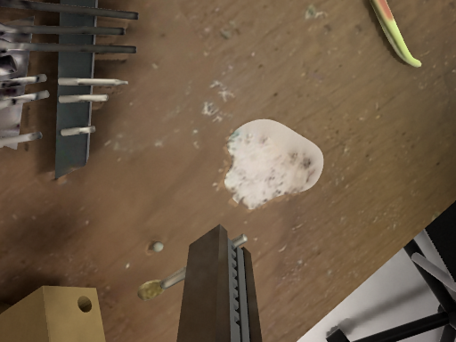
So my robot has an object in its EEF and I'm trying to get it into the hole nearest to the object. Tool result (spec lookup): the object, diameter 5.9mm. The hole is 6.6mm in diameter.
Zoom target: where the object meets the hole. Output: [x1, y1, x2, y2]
[10, 142, 210, 342]
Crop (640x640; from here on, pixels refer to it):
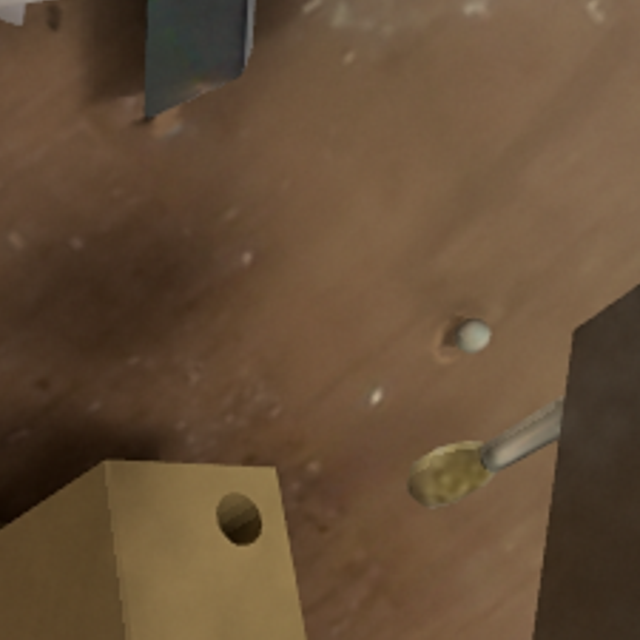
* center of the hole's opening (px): [239, 519]
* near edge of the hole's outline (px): [220, 529]
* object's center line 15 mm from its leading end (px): [517, 432]
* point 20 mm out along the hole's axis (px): [349, 451]
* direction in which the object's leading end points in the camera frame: [-0.76, 0.51, 0.41]
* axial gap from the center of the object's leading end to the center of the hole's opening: 33.4 mm
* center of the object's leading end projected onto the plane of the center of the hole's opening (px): [217, 606]
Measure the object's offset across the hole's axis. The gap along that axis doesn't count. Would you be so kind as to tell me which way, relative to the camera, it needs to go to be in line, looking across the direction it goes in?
Away from the camera
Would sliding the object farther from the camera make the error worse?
No
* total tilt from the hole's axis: 0.3°
